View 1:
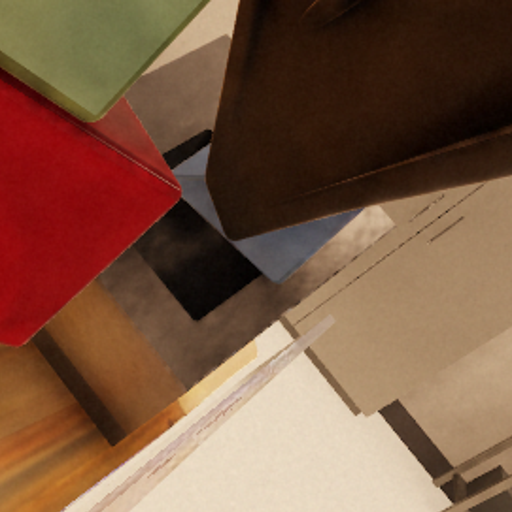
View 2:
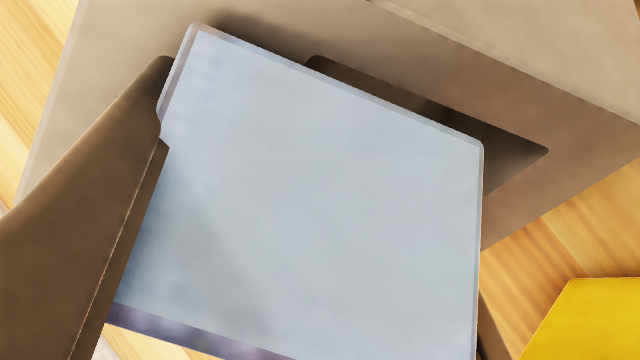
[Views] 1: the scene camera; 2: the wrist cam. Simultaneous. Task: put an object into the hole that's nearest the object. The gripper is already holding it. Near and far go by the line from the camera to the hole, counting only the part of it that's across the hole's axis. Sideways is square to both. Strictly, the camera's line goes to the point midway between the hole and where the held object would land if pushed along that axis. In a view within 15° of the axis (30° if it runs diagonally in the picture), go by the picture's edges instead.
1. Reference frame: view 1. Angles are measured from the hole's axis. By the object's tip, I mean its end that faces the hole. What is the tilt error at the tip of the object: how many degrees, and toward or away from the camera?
8° toward the camera
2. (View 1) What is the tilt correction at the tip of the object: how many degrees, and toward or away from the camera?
8° away from the camera
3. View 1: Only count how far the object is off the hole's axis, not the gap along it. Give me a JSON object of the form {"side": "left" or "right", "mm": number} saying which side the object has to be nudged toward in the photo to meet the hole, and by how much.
{"side": "left", "mm": 5.9}
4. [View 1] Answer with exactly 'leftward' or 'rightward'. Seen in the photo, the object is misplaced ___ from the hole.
rightward
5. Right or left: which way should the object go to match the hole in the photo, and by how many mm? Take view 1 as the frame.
Left, 5.9 mm
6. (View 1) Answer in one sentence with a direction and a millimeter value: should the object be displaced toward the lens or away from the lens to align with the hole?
It should be displaced 9.9 mm toward the lens.
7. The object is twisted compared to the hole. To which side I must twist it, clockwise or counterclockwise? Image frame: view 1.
Clockwise
